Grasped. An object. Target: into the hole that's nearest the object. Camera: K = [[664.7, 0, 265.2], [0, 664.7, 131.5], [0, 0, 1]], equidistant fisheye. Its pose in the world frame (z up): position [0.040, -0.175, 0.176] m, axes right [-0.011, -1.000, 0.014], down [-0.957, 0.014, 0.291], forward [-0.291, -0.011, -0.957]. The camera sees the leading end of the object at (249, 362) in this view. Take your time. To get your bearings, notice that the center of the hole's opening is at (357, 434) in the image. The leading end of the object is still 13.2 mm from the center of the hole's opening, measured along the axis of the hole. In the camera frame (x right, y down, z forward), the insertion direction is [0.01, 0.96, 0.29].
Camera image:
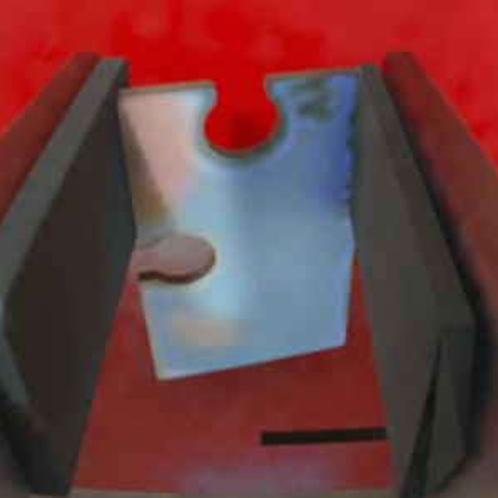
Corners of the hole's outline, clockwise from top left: (260, 431), (447, 420), (452, 434), (260, 445)

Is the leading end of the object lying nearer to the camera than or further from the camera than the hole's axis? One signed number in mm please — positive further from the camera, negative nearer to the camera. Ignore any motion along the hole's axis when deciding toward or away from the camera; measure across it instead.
2.3

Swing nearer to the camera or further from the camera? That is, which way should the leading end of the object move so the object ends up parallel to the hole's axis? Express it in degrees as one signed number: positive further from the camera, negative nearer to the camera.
-17

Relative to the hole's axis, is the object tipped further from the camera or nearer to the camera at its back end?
Nearer

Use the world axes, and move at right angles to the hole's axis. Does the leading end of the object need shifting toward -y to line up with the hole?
Yes

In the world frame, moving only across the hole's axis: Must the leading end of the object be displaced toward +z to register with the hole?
Yes

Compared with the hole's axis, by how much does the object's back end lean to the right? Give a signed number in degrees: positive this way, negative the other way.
2

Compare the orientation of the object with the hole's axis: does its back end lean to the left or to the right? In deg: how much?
Right, 2 degrees

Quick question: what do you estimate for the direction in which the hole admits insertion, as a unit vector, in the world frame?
[-1.00, 0.00, 0.00]

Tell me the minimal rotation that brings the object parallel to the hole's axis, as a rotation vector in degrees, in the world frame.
[0, 17, 1]
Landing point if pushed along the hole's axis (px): (251, 423)

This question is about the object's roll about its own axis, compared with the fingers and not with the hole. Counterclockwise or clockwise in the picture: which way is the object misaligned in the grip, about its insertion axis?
counterclockwise

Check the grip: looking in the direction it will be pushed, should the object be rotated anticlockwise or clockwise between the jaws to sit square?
It should be rotated clockwise between the jaws.

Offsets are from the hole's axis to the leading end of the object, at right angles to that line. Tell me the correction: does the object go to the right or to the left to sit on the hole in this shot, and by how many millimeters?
To the right, 17.5 millimeters

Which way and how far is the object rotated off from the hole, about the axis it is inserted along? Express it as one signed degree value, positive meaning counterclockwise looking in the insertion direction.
+11°

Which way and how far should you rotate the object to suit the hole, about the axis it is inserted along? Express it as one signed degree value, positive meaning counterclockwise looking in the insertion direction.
-11°
